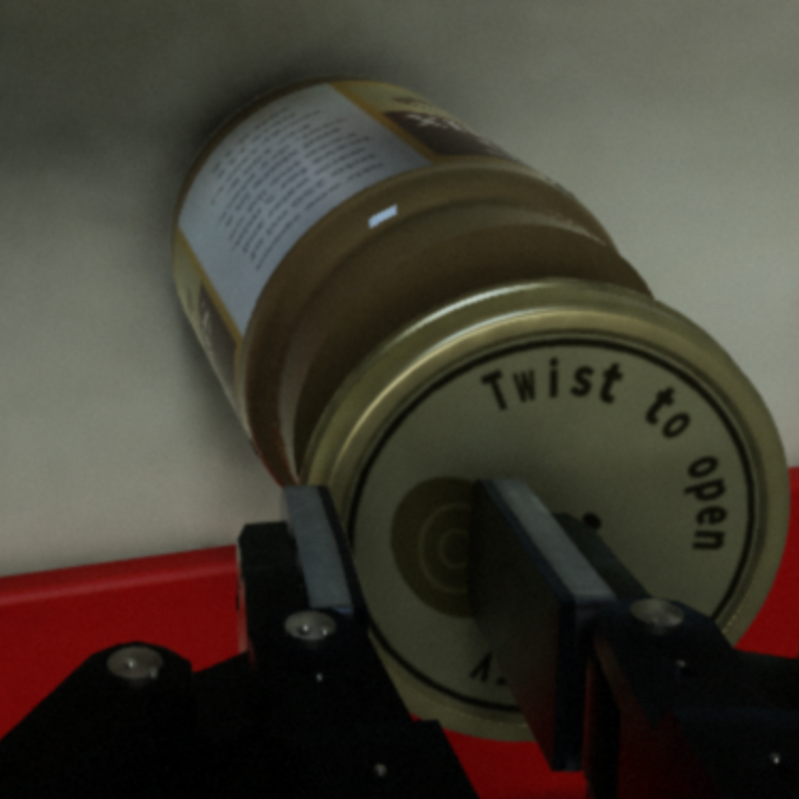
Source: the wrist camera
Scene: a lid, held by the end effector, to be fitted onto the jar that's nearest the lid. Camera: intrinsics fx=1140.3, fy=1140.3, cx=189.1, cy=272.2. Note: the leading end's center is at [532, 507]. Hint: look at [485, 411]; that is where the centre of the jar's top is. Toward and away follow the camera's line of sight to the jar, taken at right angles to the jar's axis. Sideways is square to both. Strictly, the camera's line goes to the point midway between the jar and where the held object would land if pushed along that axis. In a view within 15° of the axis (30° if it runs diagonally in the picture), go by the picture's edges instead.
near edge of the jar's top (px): [373, 280]
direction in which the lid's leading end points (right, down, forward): [-0.04, -0.25, 0.97]
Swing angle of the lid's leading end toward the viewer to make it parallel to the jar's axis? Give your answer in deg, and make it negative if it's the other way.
+13.8
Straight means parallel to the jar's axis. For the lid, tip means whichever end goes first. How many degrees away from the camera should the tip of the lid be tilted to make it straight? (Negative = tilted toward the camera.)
-13.8°
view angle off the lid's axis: 31.9°
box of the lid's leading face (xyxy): [294, 276, 767, 715]
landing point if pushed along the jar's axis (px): [480, 445]
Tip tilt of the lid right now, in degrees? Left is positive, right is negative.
-1.9°
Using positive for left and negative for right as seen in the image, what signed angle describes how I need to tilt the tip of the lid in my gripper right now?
1.9°
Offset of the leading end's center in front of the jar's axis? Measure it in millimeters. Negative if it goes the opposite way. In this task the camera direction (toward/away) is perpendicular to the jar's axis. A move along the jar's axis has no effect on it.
-4.9
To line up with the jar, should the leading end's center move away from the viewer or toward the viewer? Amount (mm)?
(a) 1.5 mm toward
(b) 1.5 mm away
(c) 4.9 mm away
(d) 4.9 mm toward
d
